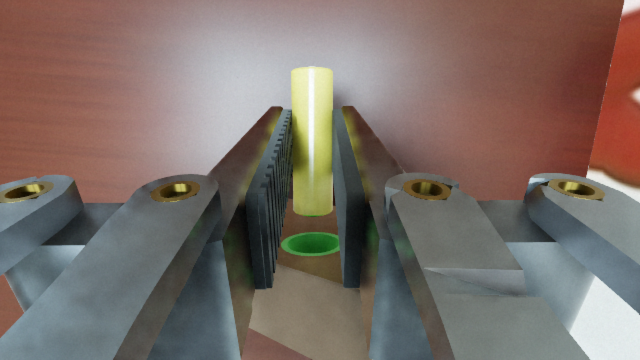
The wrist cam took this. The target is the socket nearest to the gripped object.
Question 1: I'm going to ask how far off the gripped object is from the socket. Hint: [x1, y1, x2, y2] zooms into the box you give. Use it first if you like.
[230, 70, 450, 290]
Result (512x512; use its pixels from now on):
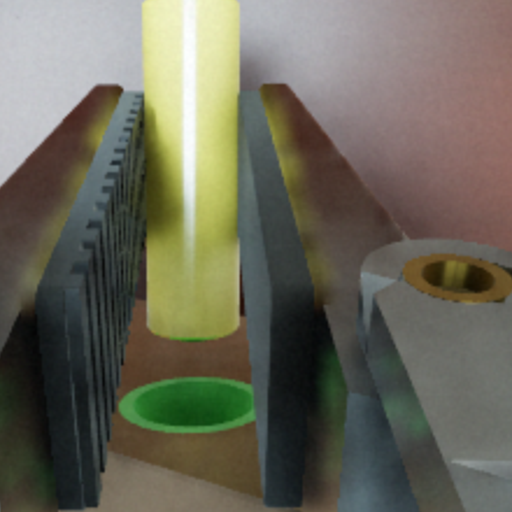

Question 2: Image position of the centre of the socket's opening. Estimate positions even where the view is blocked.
[194, 402]

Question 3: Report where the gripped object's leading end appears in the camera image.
[193, 337]

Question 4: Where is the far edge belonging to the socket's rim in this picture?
[193, 381]

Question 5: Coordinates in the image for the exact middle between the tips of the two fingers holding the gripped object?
[191, 161]

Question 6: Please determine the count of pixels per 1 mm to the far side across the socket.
2.6

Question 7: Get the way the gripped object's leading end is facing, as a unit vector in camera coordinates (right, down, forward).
[0.00, 0.98, 0.17]

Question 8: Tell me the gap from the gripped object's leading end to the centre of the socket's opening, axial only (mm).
7 mm

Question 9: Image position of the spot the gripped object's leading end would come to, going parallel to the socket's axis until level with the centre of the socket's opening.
[194, 380]

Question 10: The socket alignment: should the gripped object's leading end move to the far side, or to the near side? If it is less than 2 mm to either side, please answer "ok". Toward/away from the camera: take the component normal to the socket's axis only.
Near side

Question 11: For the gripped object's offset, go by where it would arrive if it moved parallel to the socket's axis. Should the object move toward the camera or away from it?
toward

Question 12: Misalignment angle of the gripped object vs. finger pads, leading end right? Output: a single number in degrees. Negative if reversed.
0

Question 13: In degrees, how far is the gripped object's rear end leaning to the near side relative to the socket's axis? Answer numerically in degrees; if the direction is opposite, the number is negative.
0

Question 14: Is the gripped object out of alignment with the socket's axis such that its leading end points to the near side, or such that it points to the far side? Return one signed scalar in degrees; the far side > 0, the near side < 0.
0
